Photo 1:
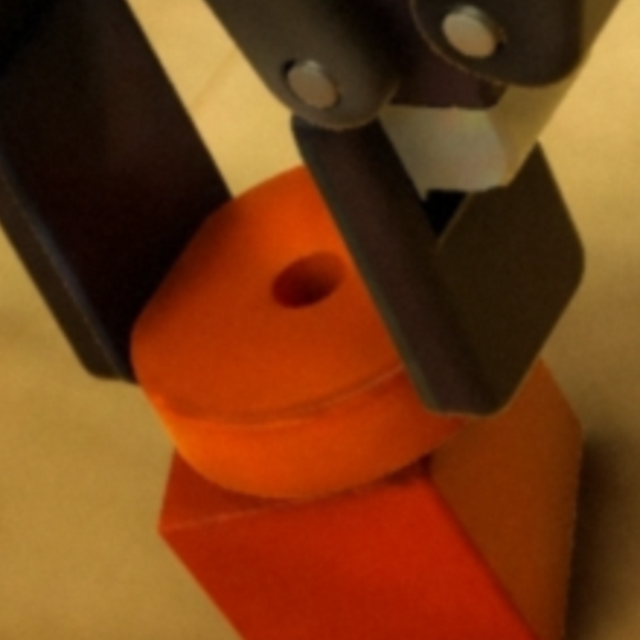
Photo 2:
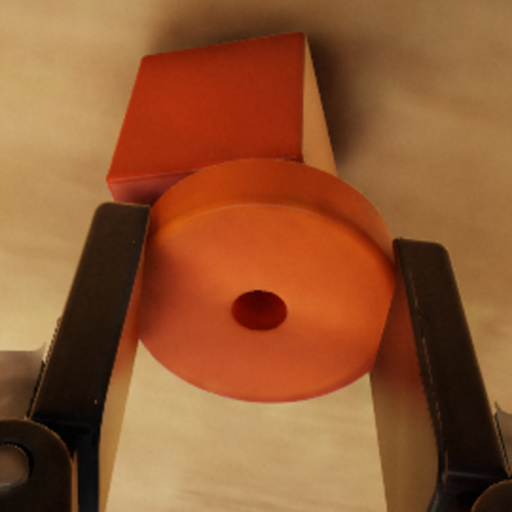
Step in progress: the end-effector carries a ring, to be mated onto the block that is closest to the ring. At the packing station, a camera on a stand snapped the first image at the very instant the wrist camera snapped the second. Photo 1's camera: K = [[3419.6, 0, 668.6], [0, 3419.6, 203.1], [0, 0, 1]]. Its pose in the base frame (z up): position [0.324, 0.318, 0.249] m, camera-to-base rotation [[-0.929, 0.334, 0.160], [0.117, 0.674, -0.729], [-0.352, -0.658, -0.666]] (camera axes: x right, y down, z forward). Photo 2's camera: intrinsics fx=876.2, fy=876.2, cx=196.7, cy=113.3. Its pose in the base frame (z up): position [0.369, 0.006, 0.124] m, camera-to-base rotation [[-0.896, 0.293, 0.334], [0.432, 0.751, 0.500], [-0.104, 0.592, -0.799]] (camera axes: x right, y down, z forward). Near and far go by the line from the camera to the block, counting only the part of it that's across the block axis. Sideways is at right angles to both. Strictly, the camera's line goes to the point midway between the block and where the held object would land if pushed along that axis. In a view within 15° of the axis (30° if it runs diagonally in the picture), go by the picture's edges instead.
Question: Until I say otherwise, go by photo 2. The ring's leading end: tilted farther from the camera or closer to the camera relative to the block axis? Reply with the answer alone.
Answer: farther
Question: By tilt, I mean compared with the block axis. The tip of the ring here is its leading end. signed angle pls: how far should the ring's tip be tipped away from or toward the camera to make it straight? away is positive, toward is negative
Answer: -5°
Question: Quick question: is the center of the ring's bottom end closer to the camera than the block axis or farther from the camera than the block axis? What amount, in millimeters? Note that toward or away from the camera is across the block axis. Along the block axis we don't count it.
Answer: closer, 1 mm
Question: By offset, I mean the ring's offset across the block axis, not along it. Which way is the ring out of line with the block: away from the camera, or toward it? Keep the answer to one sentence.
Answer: It is out of line toward the camera.
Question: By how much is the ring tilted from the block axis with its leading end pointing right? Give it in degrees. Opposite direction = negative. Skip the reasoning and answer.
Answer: -1
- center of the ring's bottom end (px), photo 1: (351, 355)
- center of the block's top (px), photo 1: (309, 370)
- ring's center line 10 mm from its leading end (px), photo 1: (312, 280)
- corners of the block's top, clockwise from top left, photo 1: (203, 272), (462, 215), (426, 477), (150, 532)
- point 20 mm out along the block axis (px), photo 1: (217, 234)
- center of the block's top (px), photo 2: (227, 253)
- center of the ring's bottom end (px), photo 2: (264, 262)
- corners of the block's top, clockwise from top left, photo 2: (100, 181), (301, 153), (343, 318), (166, 335)
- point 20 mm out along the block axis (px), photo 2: (215, 366)
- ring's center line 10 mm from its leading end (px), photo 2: (262, 312)
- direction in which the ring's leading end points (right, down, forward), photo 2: [0.09, -0.52, 0.85]
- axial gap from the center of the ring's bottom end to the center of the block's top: 2 mm
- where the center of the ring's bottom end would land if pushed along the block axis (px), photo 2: (265, 253)
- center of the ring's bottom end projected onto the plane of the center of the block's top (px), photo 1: (359, 367)
